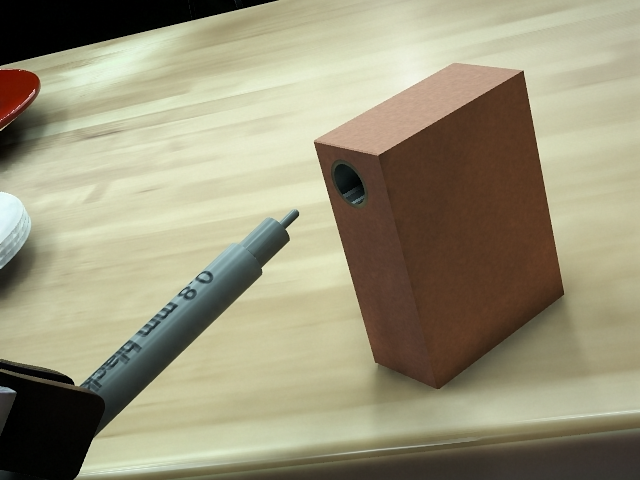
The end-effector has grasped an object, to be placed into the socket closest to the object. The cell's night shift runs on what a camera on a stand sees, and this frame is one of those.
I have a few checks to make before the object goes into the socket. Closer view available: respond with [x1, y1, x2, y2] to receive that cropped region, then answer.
[200, 50, 490, 340]
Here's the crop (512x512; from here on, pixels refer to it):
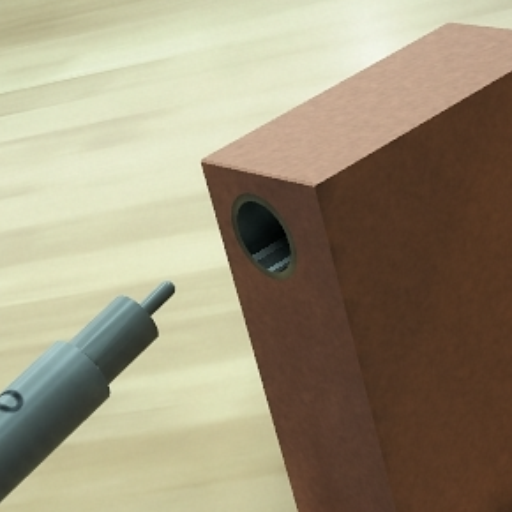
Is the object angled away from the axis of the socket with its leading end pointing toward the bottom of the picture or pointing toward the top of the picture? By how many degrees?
up, 12°
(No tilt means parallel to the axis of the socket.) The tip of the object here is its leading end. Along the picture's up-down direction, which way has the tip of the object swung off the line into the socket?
Upward
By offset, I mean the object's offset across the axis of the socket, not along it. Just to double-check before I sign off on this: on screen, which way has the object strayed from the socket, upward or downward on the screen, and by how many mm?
Upward, 0.9 mm
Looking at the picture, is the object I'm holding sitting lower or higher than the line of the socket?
higher
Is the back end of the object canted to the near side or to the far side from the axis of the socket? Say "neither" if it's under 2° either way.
far side
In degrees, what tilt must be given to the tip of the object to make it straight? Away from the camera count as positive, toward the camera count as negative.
+4°
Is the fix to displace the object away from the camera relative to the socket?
Yes
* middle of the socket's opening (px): (263, 236)
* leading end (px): (172, 283)
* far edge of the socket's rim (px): (245, 247)
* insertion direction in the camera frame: [0.74, -0.46, 0.49]
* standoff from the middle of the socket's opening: 2.00 cm
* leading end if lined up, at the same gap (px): (169, 292)
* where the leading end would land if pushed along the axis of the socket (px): (266, 228)
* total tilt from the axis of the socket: 12°
